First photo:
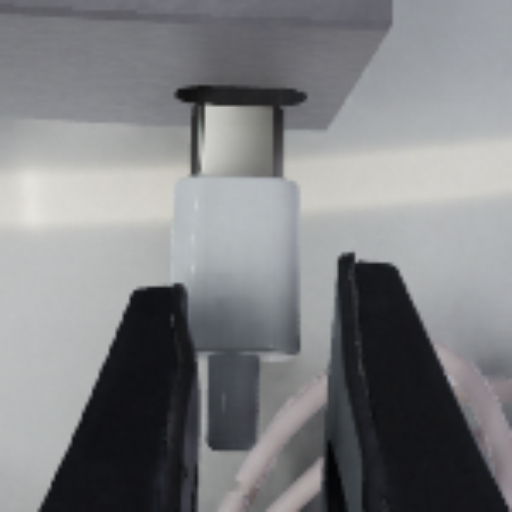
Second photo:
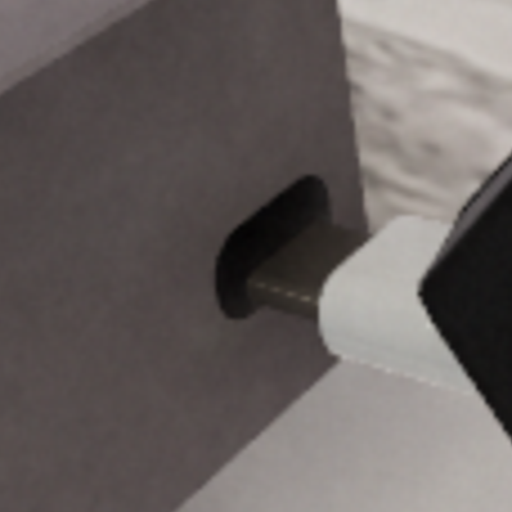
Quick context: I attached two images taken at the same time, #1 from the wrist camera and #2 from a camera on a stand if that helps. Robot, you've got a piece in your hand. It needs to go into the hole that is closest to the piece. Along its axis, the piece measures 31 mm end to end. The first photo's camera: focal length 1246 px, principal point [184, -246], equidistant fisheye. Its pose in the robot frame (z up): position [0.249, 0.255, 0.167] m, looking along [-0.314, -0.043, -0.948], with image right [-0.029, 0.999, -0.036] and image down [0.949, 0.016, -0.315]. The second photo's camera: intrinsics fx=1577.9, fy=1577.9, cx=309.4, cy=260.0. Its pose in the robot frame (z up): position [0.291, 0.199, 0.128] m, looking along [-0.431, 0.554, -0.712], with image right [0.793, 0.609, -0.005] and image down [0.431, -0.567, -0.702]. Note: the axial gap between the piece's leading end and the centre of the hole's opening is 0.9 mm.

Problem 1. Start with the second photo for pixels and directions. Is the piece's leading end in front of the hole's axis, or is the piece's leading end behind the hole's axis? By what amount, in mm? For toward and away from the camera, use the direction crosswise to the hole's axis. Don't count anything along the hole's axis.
Behind, 0.4 mm
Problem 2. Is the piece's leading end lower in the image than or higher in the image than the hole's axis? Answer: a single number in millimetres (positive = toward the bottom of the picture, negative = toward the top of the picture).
0.7
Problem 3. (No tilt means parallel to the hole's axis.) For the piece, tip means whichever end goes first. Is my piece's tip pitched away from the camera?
Yes.
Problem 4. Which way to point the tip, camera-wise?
Toward the camera.
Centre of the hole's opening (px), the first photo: [240, 96]
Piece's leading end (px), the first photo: [238, 108]
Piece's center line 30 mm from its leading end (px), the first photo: [232, 443]
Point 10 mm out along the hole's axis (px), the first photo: [238, 206]
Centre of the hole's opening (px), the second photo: [275, 247]
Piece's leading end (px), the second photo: [285, 261]
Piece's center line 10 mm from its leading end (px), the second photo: [407, 293]
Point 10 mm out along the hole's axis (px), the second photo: [397, 291]
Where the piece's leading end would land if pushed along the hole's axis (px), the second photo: [274, 257]
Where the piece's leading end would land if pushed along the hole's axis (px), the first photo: [238, 98]
